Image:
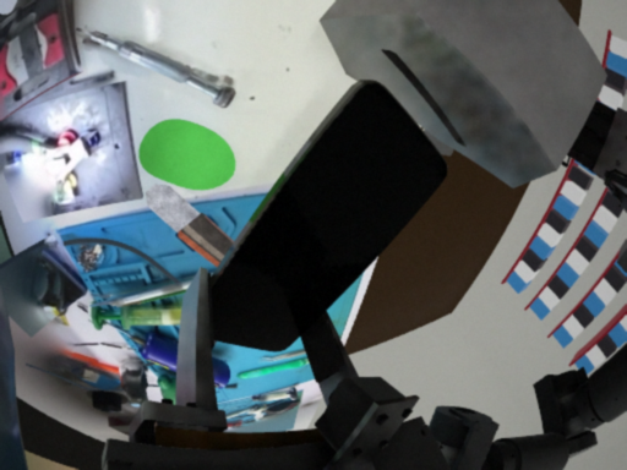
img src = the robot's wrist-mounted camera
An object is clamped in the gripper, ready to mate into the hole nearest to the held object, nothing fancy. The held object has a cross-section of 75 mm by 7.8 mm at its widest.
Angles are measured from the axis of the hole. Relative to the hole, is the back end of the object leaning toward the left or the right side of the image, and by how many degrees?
Toward the left side, 1.6 degrees
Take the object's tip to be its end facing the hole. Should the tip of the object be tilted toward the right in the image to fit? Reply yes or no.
no
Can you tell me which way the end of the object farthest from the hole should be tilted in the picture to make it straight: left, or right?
Right
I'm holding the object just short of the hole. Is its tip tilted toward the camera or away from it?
Away from the camera.
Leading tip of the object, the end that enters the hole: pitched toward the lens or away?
Away
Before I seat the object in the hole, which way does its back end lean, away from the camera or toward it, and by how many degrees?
Toward the camera, by 3.8 degrees.
